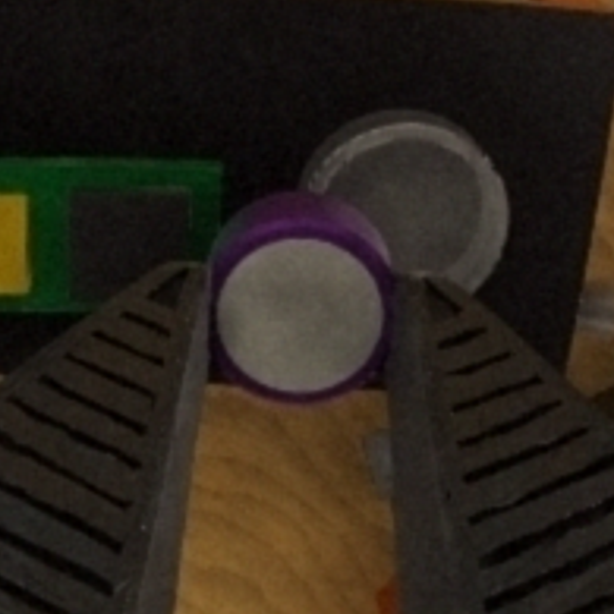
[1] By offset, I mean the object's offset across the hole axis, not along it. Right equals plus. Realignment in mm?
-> 11.9 mm
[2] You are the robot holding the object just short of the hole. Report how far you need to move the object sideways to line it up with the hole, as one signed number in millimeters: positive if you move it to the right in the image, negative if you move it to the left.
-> +11.9 mm
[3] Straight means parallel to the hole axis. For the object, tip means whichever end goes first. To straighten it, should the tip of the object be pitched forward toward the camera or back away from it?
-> The tip should be pitched forward toward the camera.
